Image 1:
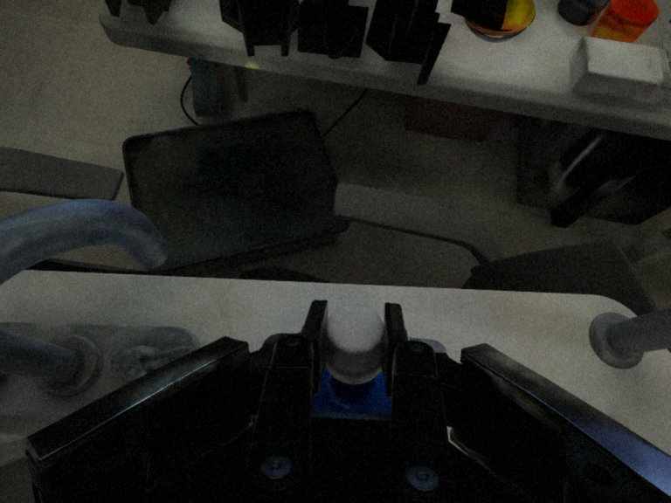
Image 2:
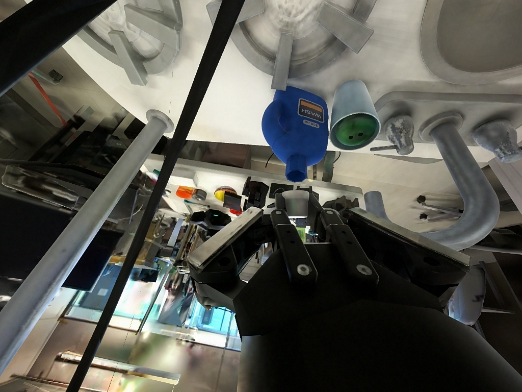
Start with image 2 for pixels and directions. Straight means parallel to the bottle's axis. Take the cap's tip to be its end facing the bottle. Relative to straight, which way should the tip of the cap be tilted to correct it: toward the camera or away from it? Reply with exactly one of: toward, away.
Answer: away
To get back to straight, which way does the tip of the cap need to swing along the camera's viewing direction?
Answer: Away from the camera
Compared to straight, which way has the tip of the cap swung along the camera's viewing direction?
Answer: Toward the camera
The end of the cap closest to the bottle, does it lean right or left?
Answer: It leans left.
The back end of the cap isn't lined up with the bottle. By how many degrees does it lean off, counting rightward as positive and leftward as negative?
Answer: +5°
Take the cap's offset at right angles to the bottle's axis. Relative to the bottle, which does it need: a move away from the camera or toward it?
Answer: toward
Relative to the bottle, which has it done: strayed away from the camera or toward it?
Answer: away
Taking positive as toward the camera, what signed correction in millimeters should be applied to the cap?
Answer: +10 mm
